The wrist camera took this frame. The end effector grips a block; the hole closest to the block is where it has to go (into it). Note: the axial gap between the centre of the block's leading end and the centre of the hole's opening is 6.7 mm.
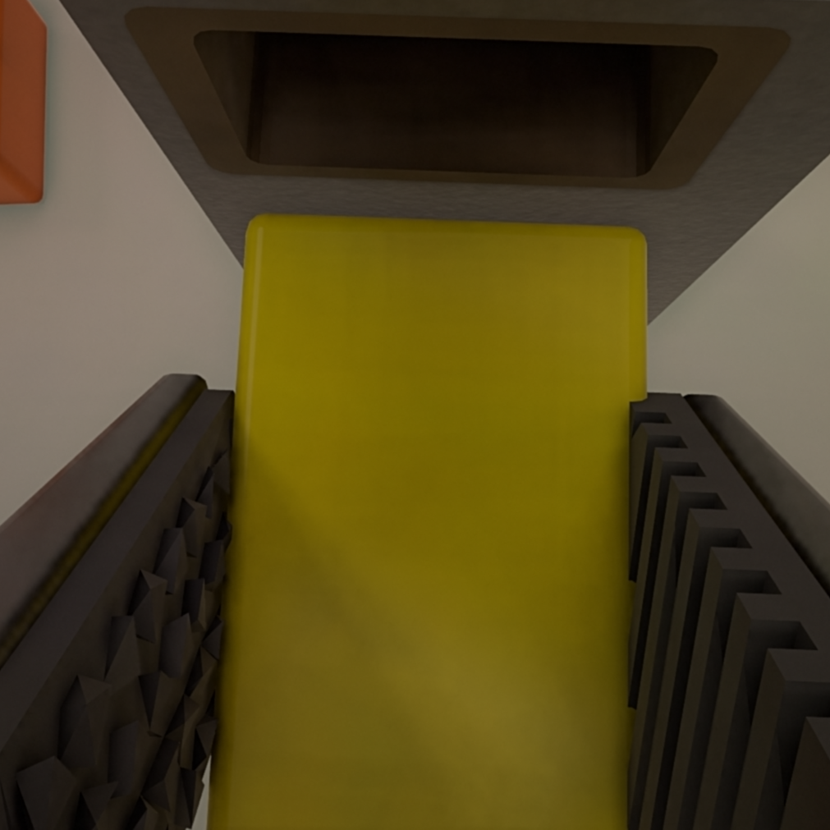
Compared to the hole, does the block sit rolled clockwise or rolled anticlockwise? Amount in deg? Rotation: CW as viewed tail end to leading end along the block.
1 degree clockwise
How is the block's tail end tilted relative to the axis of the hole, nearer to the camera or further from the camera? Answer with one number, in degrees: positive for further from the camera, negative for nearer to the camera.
-1
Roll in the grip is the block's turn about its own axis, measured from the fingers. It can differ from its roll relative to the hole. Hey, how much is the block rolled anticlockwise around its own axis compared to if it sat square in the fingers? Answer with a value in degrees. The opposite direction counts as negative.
-1
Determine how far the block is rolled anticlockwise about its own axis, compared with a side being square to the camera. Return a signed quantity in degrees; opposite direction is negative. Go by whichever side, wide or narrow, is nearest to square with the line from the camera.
-1
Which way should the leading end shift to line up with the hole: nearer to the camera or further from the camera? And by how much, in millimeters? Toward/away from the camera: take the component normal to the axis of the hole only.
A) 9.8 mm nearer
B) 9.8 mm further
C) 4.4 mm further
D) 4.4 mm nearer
A
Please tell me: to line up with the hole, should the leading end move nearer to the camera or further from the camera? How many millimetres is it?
9.8 mm nearer
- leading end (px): (443, 251)
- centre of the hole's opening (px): (450, 115)
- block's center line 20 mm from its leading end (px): (435, 503)
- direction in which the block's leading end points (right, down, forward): [0.04, -0.99, 0.15]
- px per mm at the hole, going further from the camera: 6.6
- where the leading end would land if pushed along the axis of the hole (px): (446, 171)
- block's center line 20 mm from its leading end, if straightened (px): (433, 503)
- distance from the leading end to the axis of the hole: 9.8 mm
